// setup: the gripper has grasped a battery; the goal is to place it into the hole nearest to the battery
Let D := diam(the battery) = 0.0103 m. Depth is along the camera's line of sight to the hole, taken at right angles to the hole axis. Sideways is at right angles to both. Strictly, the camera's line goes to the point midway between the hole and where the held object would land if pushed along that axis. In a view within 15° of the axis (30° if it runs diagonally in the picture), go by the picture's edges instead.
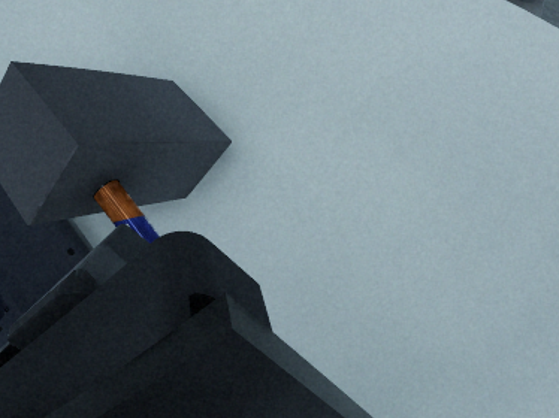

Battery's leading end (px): (103, 186)
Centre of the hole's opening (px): (106, 190)
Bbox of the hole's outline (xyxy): [93, 179, 119, 201]
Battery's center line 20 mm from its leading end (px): (138, 231)
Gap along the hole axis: 0.5 mm
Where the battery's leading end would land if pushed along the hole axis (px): (102, 185)
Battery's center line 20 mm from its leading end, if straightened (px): (136, 229)

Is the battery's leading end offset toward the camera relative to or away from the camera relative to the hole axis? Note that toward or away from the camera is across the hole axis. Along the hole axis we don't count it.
Toward

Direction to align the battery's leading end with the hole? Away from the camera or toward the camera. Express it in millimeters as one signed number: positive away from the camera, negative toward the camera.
+5.3

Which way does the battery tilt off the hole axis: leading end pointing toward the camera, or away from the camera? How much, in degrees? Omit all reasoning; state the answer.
Toward, 10.4 degrees

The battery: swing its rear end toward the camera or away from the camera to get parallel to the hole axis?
Toward
